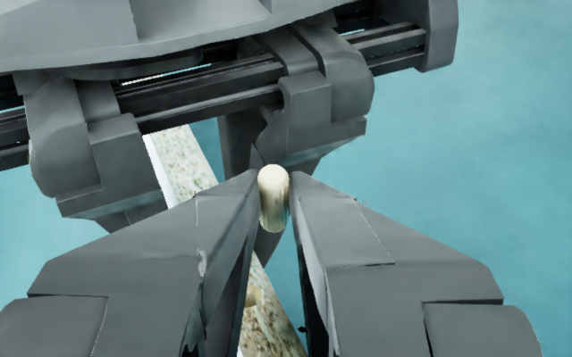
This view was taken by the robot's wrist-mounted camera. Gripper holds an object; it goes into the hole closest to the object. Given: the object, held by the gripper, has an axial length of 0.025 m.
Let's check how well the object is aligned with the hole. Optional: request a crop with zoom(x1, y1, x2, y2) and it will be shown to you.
zoom(180, 70, 430, 320)
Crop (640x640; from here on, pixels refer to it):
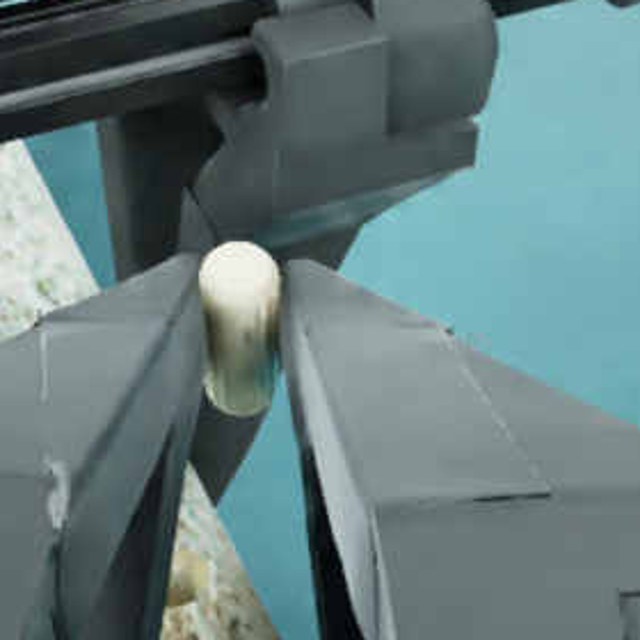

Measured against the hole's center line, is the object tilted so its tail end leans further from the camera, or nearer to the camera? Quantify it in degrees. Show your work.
Lower end at (241, 392)
20 mm back along its center line: (239, 291)
If it were straight, that would be at (234, 252)
The difference has a component of 33.7 px nearer to the camera
At about 6.32 px/mm, that's 33.7 / 6.32 = 5.3 mm
Its tail end leans asin(5.3 / 20) = 15° that way, so its lower end points further from the camera
Answer: 15° nearer

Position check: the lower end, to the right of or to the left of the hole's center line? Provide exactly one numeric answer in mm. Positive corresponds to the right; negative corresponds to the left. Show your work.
Lower end at (241, 392), hole at (173, 576)
Gap along the axis ≈ 15.3 mm
Pushed straight in, it lands at (245, 486)
Its miss has a component of 77.8 px to the right
Scale that way ≈ 8.83 px/mm
Offset = 77.8 / 8.83 = 8.8 mm
Answer: 8.8

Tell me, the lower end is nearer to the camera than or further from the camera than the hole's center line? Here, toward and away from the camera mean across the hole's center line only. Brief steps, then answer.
Lower end at (241, 392), hole at (173, 576)
Gap along the axis ≈ 15.3 mm
Pushed straight in, it lands at (245, 486)
Its miss has a component of 84.6 px further from the camera
Scale that way ≈ 6.71 px/mm
Offset = 84.6 / 6.71 = 12.6 mm
Answer: further
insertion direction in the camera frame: [0.02, 0.76, 0.65]
